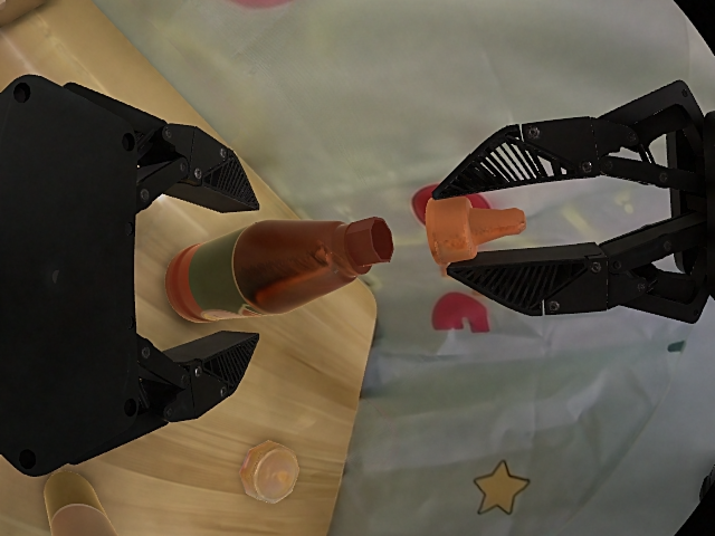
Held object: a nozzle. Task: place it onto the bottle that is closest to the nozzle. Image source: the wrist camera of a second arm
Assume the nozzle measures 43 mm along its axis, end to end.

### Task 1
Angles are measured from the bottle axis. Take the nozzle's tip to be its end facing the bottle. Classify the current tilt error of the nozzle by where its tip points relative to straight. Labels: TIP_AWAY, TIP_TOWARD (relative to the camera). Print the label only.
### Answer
TIP_TOWARD
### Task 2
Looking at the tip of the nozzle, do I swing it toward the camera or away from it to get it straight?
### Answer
Away
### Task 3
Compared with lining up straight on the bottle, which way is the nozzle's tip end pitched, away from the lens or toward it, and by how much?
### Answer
Toward the lens, 2°
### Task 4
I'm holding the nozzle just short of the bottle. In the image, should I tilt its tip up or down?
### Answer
Down
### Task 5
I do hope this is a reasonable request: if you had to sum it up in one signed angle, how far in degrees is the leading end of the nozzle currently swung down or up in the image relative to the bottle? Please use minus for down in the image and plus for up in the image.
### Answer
+4°
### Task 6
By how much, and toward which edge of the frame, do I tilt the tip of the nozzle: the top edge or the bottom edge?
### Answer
4° toward the bottom edge
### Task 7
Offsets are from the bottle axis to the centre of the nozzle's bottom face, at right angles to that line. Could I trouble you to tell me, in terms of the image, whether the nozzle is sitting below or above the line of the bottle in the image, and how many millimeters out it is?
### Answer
Below, 2 mm
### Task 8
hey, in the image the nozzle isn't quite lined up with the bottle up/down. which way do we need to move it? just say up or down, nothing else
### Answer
up
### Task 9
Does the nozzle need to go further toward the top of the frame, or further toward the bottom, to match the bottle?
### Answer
Further toward the top
